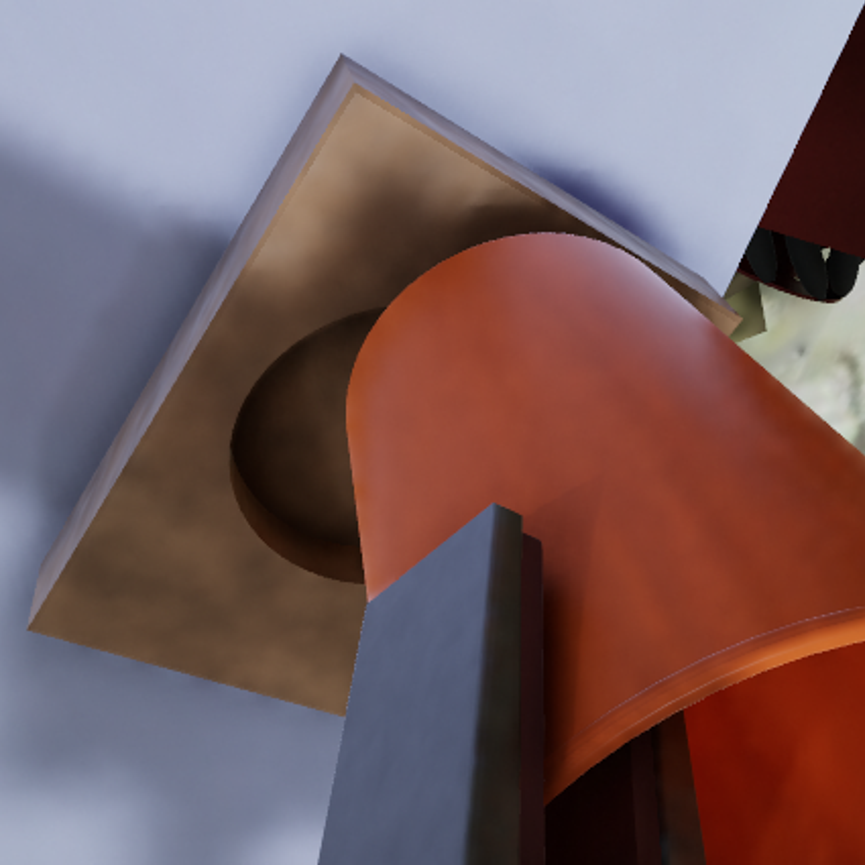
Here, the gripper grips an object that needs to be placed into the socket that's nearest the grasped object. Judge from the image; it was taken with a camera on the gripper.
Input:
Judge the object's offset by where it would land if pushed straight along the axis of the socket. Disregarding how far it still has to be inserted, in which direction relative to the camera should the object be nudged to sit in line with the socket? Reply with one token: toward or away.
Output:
away
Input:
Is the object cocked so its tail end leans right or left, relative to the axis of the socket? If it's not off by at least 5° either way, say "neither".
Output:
neither
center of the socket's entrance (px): (402,455)
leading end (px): (524,398)
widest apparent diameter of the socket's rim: 339 px
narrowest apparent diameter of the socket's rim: 273 px
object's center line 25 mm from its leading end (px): (563,473)
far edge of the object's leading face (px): (564,525)
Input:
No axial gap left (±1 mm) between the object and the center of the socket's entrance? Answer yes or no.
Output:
no
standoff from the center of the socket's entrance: 17 mm
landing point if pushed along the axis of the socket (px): (502,355)
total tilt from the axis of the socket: 1°
